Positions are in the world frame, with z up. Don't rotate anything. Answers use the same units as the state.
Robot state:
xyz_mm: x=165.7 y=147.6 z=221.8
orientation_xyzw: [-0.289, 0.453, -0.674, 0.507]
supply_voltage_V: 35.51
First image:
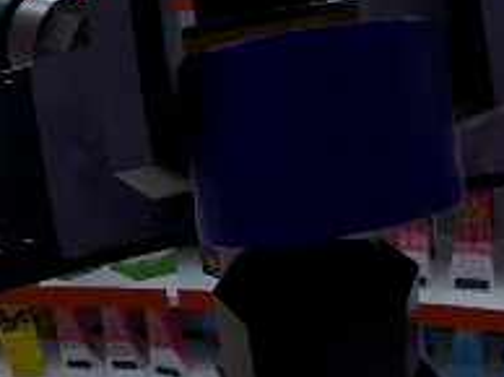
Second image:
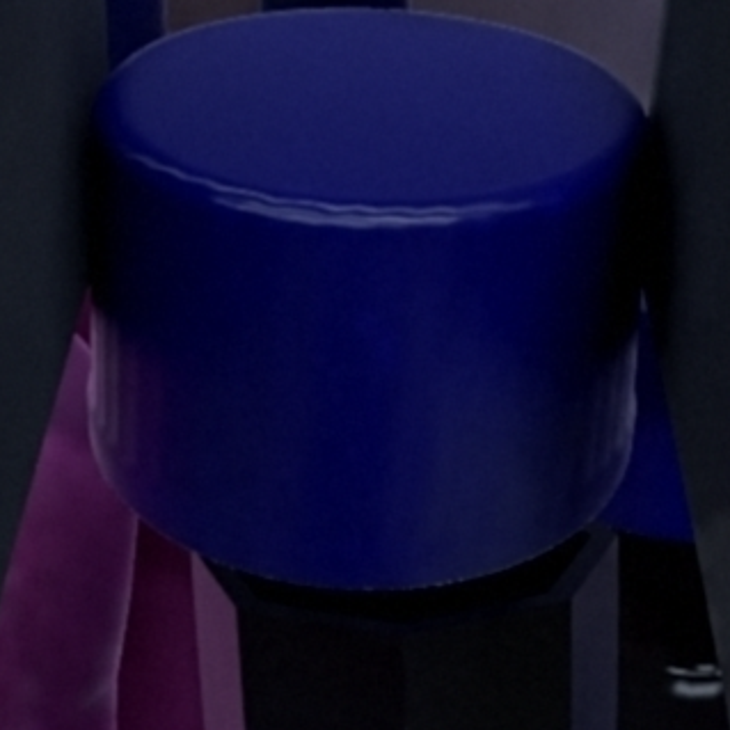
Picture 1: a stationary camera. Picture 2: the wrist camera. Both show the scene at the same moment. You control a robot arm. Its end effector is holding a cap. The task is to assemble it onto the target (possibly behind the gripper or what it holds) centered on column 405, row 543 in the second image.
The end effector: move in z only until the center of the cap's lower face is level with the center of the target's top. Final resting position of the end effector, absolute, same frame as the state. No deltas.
x=165.7 y=147.6 z=214.4
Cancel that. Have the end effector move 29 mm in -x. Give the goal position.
x=136.7 y=147.6 z=221.8
